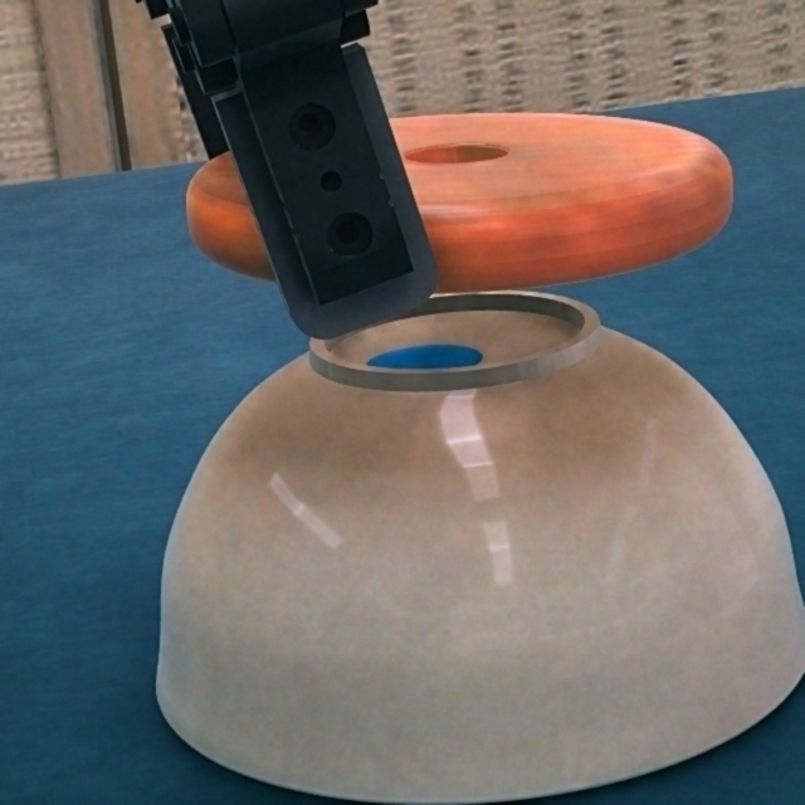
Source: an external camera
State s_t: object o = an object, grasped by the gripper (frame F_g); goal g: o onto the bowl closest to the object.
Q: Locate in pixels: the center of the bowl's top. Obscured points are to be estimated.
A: (453, 329)

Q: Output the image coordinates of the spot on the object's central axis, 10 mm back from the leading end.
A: (457, 176)

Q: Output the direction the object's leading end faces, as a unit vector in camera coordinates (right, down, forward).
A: [0.05, 0.96, 0.28]

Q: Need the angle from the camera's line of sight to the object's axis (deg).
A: 78

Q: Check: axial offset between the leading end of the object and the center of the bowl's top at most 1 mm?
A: No

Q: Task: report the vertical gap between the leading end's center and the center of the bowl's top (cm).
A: 2.01

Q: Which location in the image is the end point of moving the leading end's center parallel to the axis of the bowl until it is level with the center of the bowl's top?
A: (470, 353)

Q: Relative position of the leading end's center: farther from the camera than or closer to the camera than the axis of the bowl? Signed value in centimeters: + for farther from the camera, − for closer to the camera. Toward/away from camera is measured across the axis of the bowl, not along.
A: -1.53

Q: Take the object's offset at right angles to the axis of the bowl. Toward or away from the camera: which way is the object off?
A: Toward the camera

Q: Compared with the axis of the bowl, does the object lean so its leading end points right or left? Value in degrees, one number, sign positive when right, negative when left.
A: -2

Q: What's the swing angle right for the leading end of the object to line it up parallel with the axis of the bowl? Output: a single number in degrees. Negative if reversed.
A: 2

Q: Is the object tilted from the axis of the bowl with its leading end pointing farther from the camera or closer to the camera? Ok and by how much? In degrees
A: 1° closer

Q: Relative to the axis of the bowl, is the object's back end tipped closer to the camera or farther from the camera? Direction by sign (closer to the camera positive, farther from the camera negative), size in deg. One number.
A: -1
